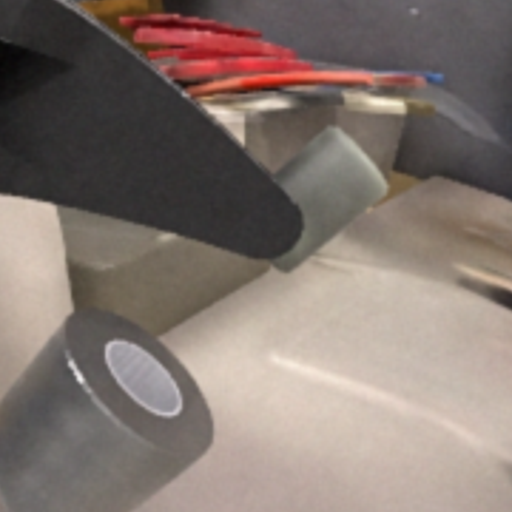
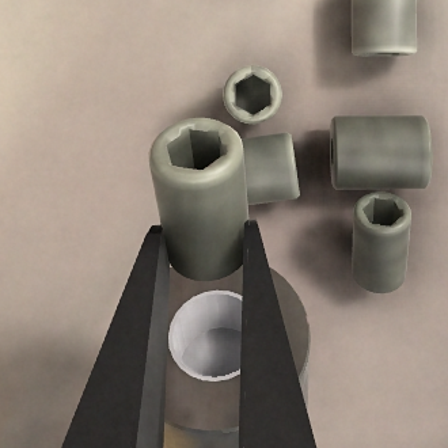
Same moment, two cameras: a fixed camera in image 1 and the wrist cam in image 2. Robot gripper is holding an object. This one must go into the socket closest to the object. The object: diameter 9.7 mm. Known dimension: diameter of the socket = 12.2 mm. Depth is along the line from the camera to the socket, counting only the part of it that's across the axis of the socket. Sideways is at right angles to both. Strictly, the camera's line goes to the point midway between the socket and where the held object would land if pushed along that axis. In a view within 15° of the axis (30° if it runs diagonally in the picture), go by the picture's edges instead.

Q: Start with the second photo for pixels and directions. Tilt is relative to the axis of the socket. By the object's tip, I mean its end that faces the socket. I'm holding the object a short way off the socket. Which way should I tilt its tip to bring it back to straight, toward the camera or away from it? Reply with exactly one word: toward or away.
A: away
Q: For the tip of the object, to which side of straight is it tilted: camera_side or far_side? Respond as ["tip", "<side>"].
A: ["tip", "camera_side"]
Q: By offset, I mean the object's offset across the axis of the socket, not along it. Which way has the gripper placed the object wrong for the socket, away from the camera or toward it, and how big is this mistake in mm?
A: Toward the camera, 2.3 mm.
